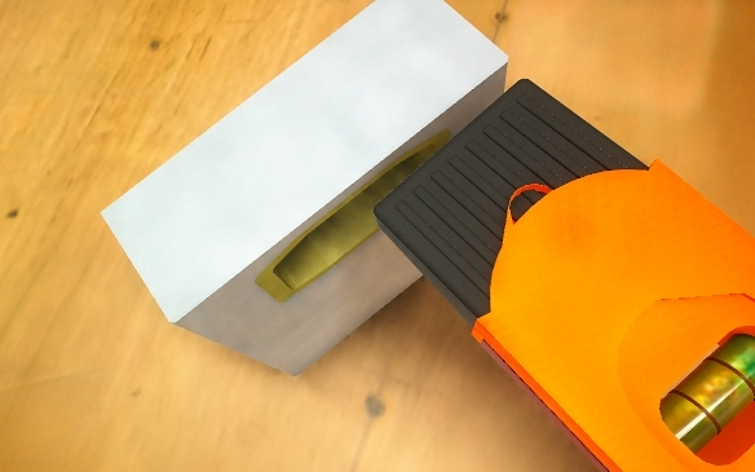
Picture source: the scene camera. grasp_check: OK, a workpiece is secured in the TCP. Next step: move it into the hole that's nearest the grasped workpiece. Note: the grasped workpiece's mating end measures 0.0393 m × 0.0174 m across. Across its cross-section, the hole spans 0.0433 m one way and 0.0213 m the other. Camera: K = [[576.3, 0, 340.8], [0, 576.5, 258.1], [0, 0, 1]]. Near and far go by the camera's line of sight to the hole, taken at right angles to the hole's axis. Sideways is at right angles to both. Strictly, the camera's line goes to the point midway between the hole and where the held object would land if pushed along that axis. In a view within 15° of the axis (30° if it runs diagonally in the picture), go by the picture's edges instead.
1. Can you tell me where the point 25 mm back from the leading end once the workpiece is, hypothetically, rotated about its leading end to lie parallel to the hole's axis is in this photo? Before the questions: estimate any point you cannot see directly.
(538, 240)
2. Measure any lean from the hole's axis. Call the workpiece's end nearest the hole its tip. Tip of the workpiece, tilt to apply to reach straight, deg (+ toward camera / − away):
-4.1°
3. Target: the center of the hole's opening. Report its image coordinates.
(359, 219)
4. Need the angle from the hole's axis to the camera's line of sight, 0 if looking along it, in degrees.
67.0
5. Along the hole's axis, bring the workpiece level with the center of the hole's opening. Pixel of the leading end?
(427, 129)
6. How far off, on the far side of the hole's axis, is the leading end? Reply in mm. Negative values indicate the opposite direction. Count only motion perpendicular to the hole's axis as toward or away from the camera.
-9.7
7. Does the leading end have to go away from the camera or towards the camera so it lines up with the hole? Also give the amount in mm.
9.7 mm away
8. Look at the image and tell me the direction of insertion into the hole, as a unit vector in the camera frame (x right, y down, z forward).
[-0.59, -0.72, 0.36]
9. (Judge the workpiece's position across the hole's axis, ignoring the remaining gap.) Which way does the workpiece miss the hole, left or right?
right
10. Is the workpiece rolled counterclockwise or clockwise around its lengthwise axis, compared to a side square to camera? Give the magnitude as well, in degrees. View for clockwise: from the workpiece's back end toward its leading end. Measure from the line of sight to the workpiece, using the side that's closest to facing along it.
18.7 degrees clockwise
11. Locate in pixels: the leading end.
(447, 149)
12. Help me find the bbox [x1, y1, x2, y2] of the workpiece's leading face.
[369, 72, 524, 222]
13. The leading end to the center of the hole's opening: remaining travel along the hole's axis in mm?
6.0 mm
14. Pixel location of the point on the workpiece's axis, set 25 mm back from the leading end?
(542, 239)
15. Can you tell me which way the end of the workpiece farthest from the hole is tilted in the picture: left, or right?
Right
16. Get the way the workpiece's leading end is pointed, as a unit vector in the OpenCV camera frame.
[-0.64, -0.71, 0.30]
